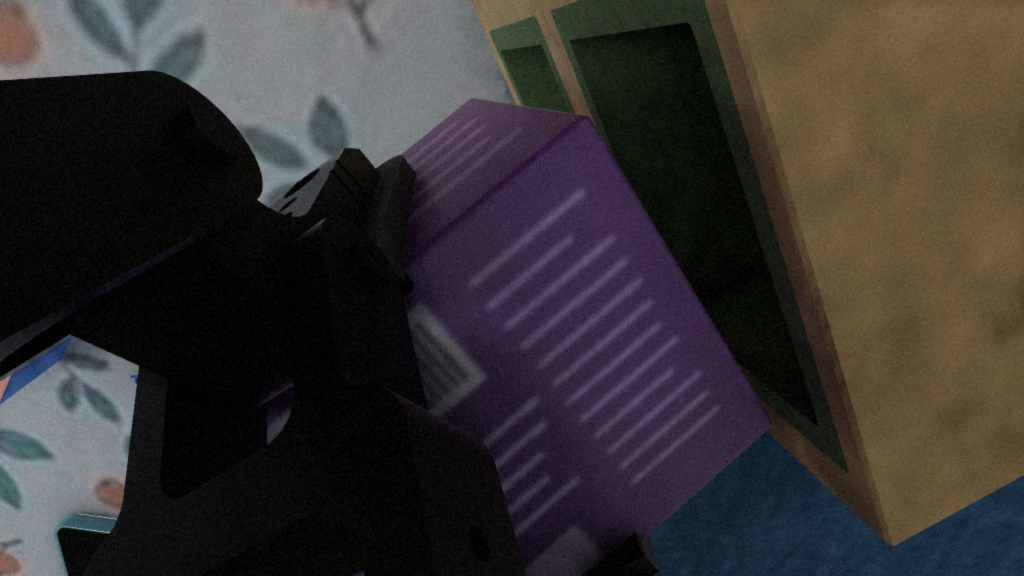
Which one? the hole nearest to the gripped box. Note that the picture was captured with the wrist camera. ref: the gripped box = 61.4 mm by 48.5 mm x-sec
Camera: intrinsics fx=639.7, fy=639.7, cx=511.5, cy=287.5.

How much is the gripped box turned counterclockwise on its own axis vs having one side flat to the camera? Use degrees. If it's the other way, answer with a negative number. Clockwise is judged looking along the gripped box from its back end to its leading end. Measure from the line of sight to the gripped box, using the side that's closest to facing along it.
-30.1

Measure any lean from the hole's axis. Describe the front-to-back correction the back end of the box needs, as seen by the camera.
Leaning away from the camera

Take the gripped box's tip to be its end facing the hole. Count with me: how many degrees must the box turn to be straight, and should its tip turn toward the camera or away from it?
1.8 degrees, toward the camera.

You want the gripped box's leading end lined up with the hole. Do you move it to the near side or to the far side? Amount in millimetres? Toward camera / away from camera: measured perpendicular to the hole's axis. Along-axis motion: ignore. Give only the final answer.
4.2 mm to the near side

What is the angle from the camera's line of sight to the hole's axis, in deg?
72.2

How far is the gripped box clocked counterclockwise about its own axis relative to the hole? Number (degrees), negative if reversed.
-4.4

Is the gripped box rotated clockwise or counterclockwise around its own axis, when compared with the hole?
Clockwise

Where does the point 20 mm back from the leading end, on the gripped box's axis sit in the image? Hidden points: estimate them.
(526, 322)

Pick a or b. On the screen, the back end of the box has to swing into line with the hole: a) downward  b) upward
b

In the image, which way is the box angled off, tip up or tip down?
Tip up

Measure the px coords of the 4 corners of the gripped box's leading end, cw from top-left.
(473, 94), (588, 111), (776, 425), (628, 319)

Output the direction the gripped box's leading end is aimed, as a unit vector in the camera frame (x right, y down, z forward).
[0.77, -0.64, 0.07]

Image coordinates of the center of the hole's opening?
(681, 214)

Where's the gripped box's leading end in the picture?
(614, 248)

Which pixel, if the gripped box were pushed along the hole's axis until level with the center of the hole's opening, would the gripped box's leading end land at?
(674, 217)
